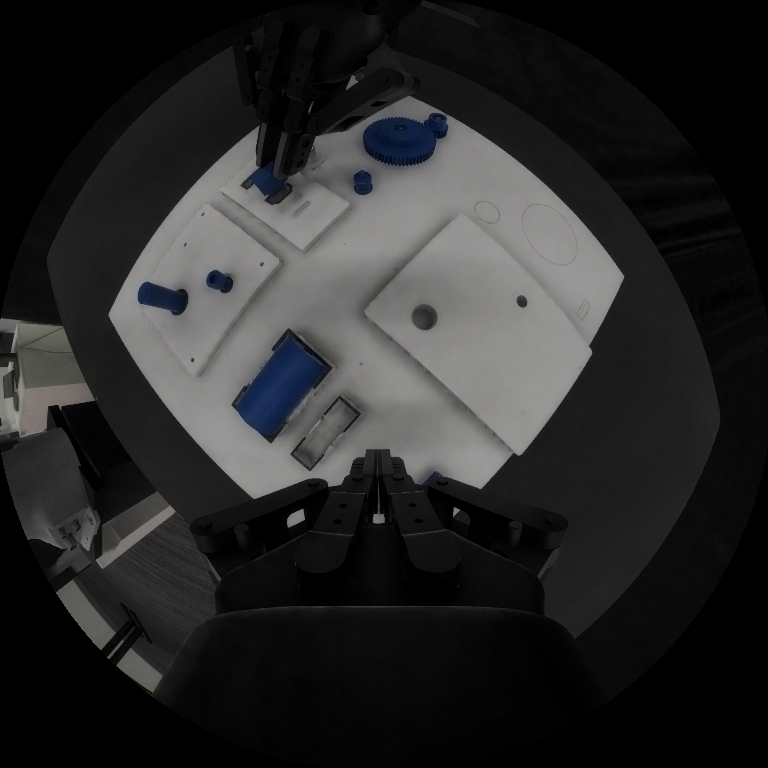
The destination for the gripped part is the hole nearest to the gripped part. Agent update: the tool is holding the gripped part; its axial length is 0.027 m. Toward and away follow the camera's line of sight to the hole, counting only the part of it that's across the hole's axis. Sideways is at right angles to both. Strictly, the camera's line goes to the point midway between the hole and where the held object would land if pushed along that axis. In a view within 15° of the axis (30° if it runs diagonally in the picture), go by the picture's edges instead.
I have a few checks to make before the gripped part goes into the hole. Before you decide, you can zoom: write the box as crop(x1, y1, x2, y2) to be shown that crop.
crop(240, 130, 340, 230)
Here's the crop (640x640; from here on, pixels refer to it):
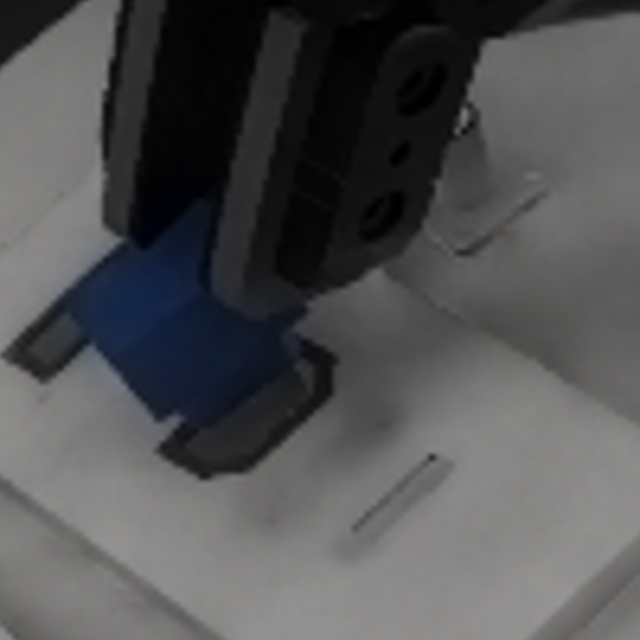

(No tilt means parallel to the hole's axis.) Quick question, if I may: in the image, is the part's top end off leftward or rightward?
It is off 3° leftward.

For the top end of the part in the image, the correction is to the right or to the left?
right

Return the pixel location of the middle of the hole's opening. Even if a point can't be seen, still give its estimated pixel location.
(254,409)

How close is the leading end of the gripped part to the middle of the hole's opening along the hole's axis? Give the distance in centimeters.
0.66 cm

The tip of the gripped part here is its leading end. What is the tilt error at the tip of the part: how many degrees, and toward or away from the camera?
7° away from the camera

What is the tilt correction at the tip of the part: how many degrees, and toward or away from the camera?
7° toward the camera

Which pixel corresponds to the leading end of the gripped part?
(238,377)

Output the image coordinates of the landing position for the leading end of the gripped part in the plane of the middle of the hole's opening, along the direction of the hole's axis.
(255,406)

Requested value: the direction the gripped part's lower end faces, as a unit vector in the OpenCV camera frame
[-0.04, -0.20, 0.98]

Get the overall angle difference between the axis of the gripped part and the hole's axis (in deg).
8°
